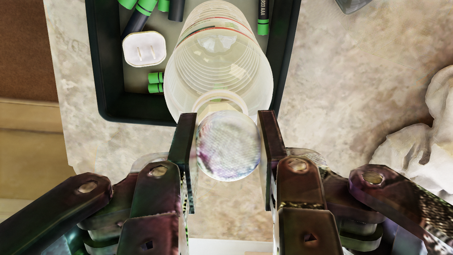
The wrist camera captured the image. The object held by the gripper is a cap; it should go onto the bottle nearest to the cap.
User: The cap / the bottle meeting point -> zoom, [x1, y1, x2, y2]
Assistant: [160, 60, 290, 190]
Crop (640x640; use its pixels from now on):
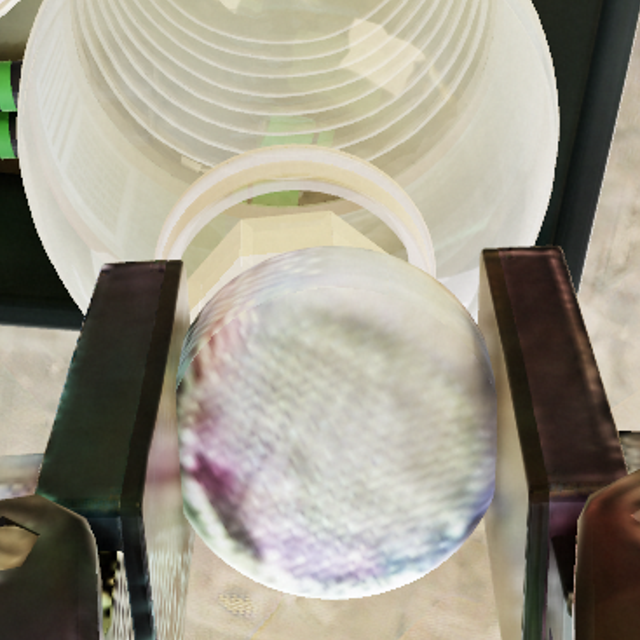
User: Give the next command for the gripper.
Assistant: Tilt the cap's back end 11° to the far side, pivoting on its leading end. Shift the cap 2.9 mm left and 3.4 mm to the far side. Then push it straight on.
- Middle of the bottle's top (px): x=297, y=349
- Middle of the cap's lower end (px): x=333, y=401
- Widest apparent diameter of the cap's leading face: 326 px
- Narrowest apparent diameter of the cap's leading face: 302 px
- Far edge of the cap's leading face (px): x=341, y=548
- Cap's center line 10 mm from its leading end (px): x=335, y=449
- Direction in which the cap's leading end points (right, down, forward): [-0.01, -0.32, 0.95]
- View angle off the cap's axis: 21°
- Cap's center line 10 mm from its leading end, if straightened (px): x=339, y=470
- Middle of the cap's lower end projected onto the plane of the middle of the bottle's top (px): x=327, y=315
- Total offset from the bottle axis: 4.4 mm
